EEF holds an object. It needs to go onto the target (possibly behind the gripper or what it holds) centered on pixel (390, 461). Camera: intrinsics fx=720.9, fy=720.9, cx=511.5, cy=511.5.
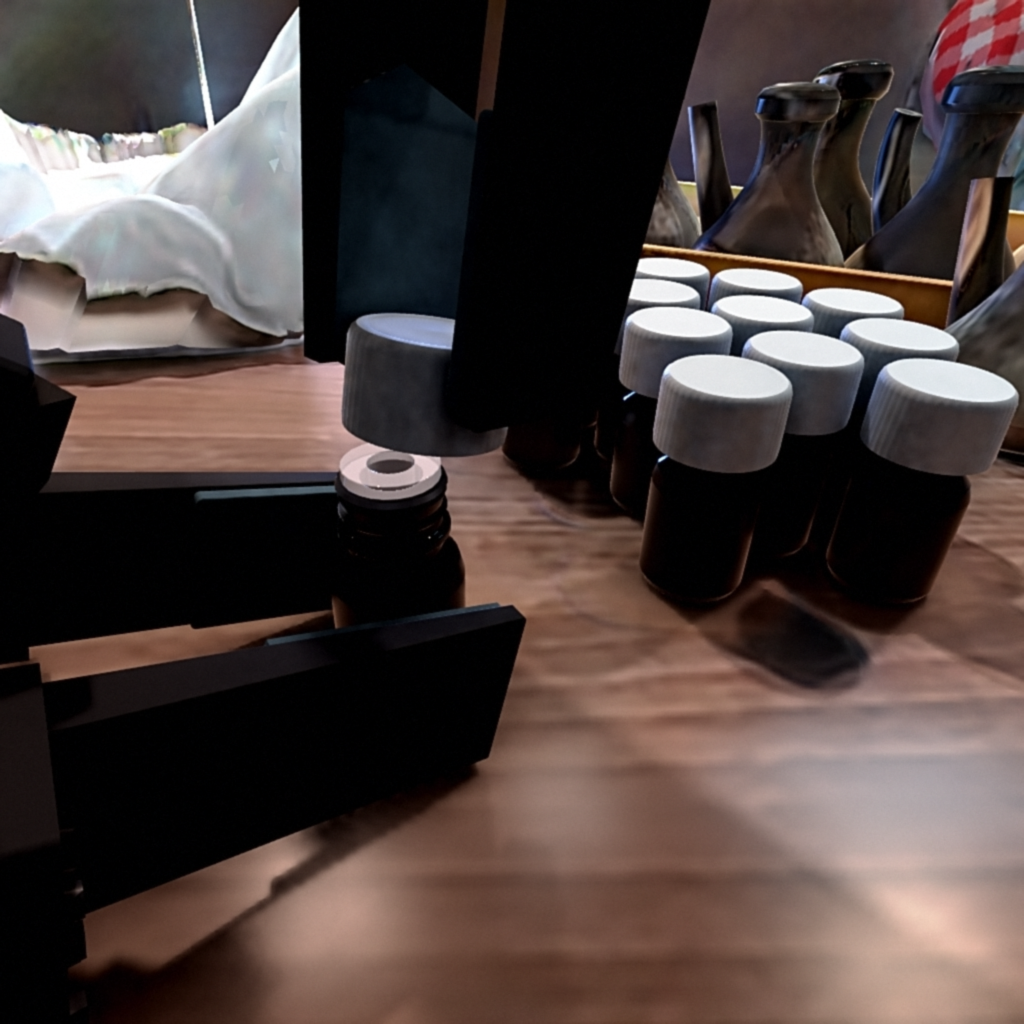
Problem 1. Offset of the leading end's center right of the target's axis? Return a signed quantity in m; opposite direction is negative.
0.0060
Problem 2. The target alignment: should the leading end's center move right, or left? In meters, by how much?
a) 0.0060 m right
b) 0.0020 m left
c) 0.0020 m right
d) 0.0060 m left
d
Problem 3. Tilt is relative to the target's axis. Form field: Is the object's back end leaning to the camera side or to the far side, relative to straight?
The back end leans 7° to the far side.
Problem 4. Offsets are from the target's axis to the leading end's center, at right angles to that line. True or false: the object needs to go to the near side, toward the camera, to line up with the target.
True
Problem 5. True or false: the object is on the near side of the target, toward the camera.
False
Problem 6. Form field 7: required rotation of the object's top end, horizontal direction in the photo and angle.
Left, 8°
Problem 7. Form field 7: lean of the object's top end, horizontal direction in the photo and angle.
Right, 8°
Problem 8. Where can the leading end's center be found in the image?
[425, 427]
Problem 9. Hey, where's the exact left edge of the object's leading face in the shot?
[341, 418]
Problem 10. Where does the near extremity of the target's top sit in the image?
[390, 487]
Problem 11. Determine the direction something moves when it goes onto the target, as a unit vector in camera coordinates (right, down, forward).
[-0.03, 0.85, 0.53]
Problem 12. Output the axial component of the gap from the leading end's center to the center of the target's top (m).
0.0057 m
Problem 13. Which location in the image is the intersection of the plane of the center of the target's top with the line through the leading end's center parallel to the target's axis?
[426, 457]
